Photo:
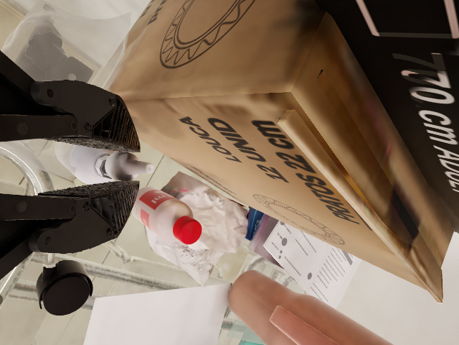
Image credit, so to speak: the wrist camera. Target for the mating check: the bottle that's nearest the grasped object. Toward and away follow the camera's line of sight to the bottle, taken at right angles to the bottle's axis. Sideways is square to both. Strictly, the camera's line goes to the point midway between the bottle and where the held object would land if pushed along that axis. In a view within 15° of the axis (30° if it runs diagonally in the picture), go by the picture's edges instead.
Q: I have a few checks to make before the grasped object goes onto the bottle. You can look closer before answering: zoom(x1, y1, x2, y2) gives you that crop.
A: zoom(60, 110, 160, 210)
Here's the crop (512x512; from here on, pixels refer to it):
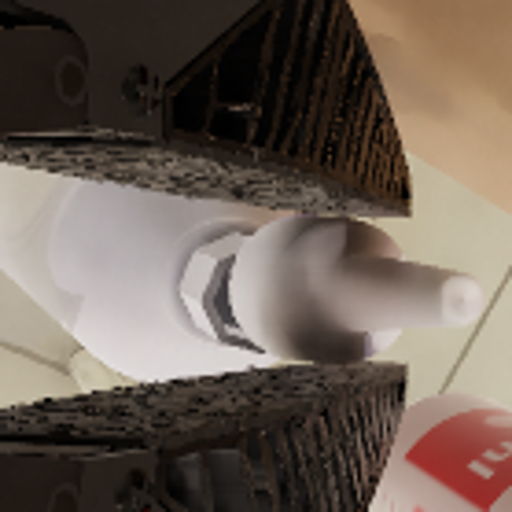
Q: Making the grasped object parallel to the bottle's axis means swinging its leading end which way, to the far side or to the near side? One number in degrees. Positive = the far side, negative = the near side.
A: 3
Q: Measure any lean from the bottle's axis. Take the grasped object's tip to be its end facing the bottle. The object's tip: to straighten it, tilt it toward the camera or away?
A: Away, by 3°.
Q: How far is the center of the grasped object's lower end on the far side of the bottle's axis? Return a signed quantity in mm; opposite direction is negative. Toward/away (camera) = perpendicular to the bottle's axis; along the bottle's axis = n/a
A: 3.1
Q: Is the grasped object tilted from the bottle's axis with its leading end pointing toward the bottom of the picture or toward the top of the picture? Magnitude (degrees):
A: down, 10°
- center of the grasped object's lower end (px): [299, 287]
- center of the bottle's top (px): [260, 299]
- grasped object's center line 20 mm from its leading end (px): [371, 292]
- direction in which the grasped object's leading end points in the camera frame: [-0.72, -0.05, 0.70]
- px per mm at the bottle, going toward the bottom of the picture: 7.7
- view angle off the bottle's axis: 19°
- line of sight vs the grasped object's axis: 24°
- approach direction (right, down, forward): [-0.62, -0.18, 0.77]
